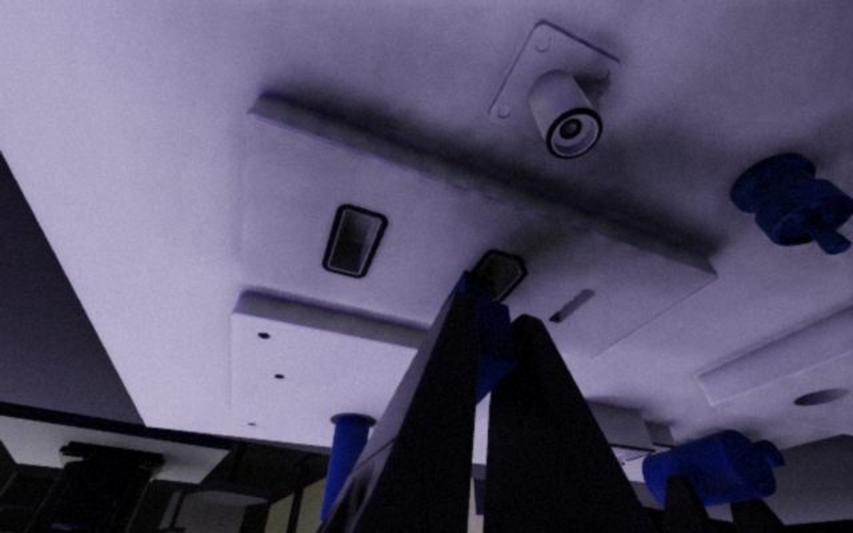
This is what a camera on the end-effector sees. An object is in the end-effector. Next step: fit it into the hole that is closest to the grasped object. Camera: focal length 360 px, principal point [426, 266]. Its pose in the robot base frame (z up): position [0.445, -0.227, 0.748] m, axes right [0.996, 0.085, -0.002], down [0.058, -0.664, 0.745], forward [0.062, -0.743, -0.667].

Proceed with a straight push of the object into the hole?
No. Swing the object's back end 2.0° right and 7.6° away from the camera, pivoting on its leading end. Move the object 7.4 mm right and 2.7 mm towards the camera. Then push it straight in.
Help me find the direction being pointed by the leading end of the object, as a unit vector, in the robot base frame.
[0.07, -0.12, -0.99]
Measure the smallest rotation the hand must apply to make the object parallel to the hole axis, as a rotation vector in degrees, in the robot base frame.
[7, 4, 0]
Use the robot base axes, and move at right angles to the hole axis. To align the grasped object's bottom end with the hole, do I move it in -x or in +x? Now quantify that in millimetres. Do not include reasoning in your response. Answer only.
+x, 6.5 mm
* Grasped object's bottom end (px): [465, 295]
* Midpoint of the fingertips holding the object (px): [479, 312]
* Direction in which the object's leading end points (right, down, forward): [0.06, -0.66, 0.75]
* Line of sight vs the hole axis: 51.5°
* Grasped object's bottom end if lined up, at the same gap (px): [492, 286]
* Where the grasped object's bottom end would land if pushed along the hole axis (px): [464, 291]
